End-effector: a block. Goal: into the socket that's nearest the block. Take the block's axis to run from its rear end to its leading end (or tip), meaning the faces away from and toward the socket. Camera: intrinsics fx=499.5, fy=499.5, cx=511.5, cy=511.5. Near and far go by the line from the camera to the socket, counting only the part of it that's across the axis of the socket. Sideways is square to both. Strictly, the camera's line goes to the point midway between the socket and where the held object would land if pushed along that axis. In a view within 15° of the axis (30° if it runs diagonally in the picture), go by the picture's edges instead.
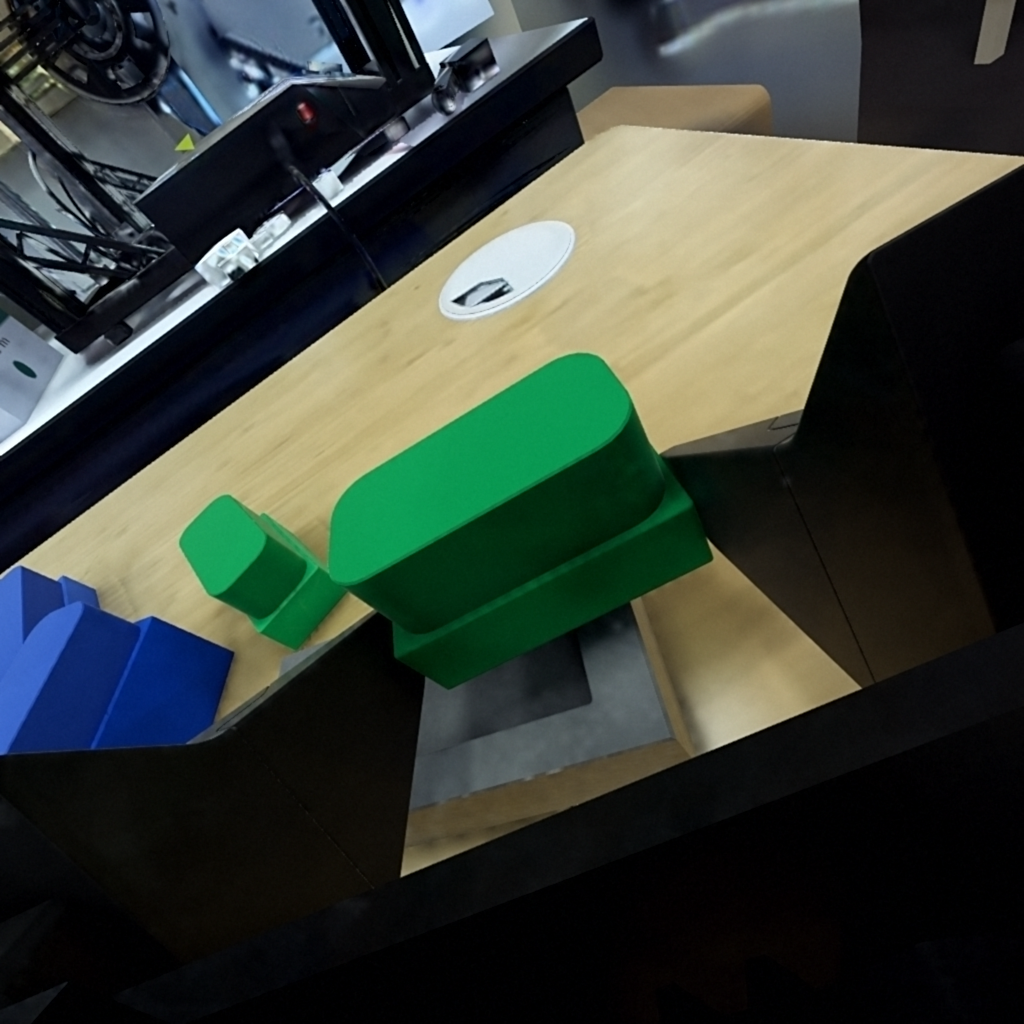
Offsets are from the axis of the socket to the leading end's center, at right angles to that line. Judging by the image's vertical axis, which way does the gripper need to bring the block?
Down
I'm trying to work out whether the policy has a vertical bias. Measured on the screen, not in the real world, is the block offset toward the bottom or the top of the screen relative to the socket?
Top
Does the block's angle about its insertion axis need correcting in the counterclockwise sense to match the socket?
No.
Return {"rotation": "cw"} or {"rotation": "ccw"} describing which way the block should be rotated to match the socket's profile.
{"rotation": "cw"}
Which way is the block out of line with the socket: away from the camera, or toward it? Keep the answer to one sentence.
It is out of line toward the camera.
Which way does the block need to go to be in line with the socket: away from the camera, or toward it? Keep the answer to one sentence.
It needs to go away from the camera.
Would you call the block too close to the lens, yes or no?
Yes
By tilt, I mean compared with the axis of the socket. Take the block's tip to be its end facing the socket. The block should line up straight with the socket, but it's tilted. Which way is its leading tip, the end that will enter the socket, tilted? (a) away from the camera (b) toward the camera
b
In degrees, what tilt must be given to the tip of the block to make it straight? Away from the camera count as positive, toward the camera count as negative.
+2.7°
